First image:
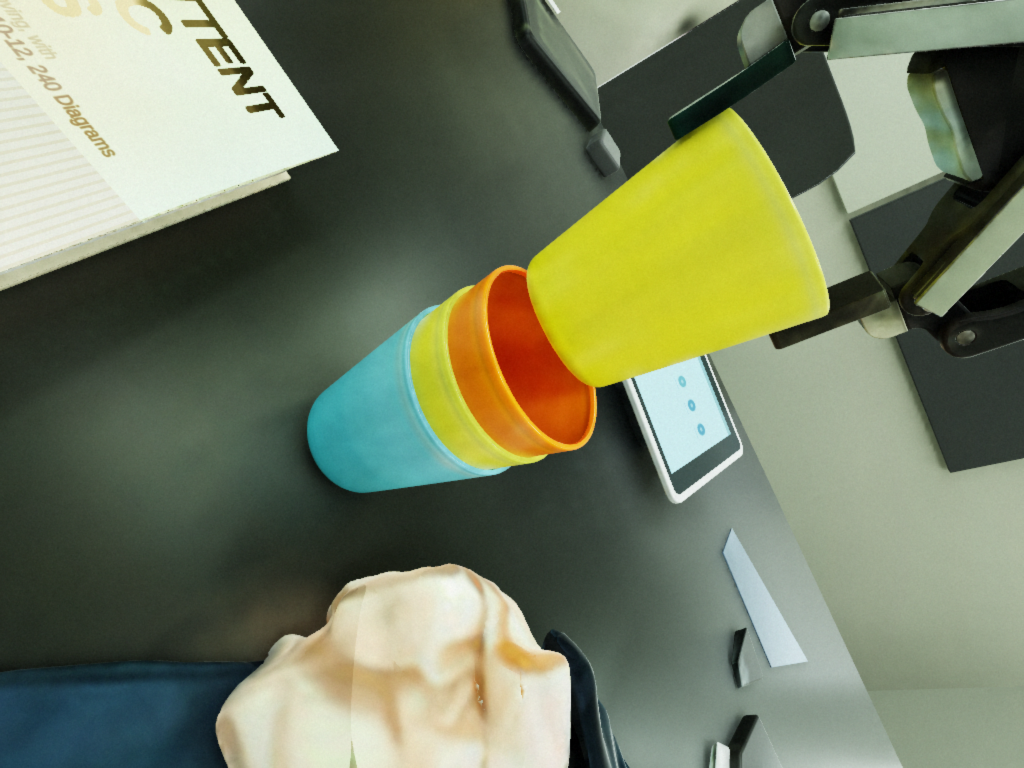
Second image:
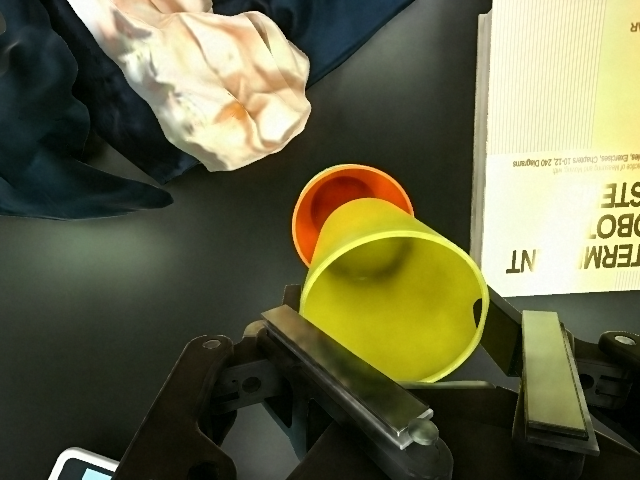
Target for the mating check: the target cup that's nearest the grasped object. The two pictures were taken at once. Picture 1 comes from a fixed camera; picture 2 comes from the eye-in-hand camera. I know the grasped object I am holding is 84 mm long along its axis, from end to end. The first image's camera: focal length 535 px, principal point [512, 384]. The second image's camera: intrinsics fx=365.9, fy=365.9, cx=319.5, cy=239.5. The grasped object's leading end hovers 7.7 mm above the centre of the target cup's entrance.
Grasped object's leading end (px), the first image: [559, 327]
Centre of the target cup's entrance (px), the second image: [353, 227]
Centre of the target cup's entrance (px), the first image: [547, 354]
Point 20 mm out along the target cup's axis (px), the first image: [590, 336]
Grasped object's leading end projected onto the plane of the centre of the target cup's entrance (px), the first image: [543, 334]
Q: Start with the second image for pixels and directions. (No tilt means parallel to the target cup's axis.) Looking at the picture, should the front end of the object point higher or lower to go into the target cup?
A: lower
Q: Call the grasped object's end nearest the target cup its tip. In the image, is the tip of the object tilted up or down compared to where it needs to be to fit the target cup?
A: up
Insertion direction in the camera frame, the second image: [-0.01, -0.22, 0.98]
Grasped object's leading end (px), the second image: [364, 240]
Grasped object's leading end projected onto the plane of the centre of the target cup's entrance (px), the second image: [363, 237]
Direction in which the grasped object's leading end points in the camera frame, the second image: [-0.02, -0.39, 0.92]
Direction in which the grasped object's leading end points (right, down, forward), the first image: [-0.83, 0.42, 0.37]
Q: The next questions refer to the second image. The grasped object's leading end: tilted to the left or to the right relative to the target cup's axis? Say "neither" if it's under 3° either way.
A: neither
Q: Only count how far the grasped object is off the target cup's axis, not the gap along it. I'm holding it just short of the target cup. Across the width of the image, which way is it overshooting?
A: To the right.
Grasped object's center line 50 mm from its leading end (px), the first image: [678, 263]
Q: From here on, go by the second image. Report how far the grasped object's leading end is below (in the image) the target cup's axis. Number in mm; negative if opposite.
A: 6.5
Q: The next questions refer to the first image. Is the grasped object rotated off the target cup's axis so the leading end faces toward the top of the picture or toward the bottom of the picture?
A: Down
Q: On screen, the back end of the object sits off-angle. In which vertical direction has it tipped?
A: Up
